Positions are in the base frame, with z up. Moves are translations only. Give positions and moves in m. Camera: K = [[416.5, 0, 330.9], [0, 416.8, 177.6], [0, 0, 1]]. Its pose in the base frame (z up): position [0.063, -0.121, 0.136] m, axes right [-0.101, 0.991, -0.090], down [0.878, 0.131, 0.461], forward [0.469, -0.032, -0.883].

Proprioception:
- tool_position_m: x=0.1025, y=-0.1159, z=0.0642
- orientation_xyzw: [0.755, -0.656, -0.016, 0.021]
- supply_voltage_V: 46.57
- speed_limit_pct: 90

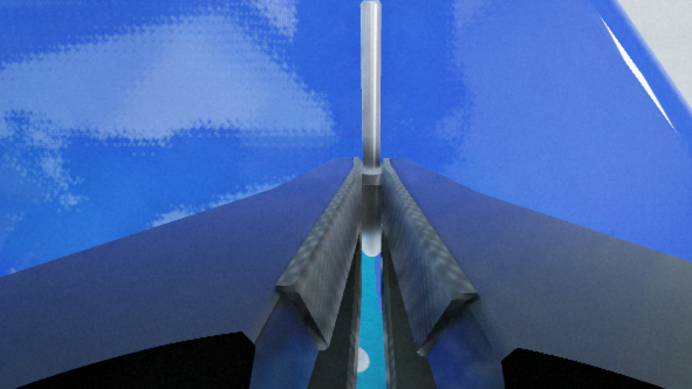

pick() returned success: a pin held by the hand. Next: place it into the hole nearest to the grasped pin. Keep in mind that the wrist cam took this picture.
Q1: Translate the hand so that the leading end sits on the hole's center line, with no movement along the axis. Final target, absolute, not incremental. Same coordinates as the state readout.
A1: x=0.1025, y=-0.1150, z=0.0608
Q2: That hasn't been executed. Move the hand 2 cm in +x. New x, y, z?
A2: x=0.1225, y=-0.1159, z=0.0642
